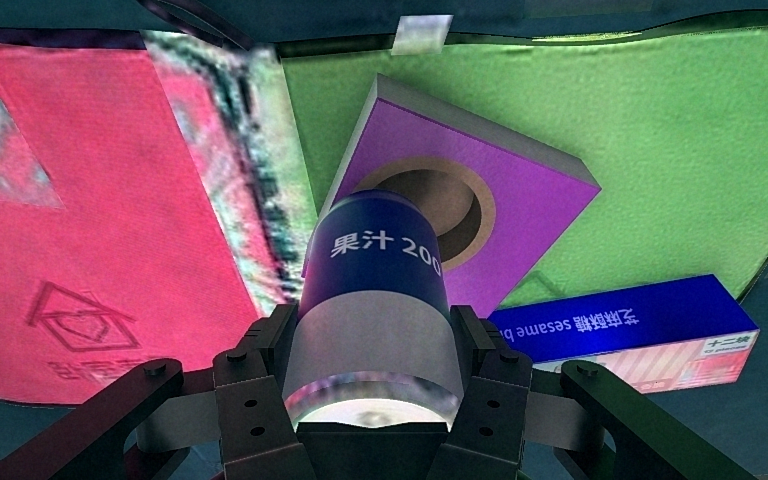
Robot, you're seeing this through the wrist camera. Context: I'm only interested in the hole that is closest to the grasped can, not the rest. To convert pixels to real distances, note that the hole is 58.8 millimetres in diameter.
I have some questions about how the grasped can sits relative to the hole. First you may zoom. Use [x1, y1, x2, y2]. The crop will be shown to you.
[150, 60, 570, 480]
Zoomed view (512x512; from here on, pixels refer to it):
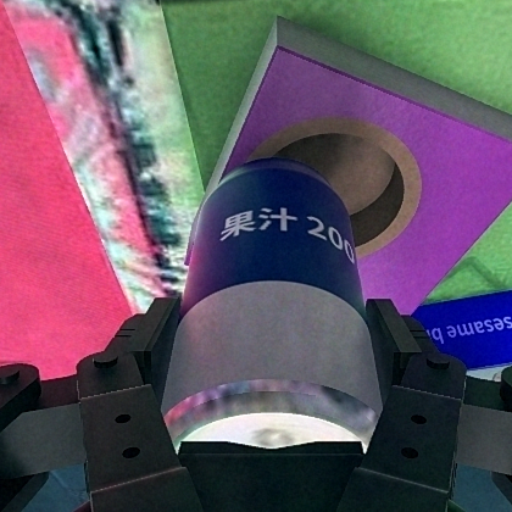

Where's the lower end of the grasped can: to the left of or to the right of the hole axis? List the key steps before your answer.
Leading end at [274, 212], hole at [328, 198]
Gap along the axis ≈ 5.8 mm
Pushed straight in, it lands at [274, 202]
Its miss has a component of 54.0 px to the left
Scale that way ≈ 2.54 px/mm
Offset = 54.0 / 2.54 = 21.3 mm
So: Left

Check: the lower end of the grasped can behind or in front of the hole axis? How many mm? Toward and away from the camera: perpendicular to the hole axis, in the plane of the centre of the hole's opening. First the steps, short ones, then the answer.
Leading end at [274, 212], hole at [328, 198]
Gap along the axis ≈ 5.8 mm
Pushed straight in, it lands at [274, 202]
Its miss has a component of 1.5 px away from the viewer
Scale that way ≈ 2.0 px/mm
Offset = 1.5 / 2.0 = 0.8 mm
So: 0.8 mm behind

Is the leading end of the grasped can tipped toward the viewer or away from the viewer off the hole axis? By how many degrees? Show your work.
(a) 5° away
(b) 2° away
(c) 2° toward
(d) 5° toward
If it were straight, the grasped can would be seen about 39° from end-on
It's seen about 37° from end-on
Its back end leans 39 - 37 = 2° toward the viewer, so its leading end points away from the viewer
So: b

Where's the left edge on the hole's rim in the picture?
[253, 202]

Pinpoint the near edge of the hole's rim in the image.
[328, 133]

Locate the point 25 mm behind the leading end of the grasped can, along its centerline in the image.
[274, 255]

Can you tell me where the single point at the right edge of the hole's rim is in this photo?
[404, 194]

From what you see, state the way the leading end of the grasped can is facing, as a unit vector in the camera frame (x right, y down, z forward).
[-0.01, -0.61, 0.79]

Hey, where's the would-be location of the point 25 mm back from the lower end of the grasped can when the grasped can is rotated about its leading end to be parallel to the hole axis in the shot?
[273, 257]
